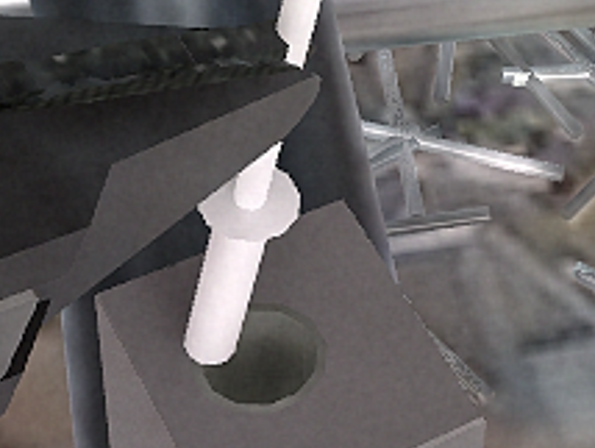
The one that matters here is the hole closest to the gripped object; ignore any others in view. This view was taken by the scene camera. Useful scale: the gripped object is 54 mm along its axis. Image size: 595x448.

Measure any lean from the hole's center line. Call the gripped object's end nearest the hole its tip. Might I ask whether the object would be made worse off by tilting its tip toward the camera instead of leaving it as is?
No
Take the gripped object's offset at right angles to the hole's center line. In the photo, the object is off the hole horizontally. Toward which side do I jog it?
The right side
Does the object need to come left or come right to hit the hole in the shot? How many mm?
Right, 5 mm
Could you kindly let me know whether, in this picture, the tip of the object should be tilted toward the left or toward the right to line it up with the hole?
The tip should be tilted toward the right.
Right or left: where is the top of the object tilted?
right
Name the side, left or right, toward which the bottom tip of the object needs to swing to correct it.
right
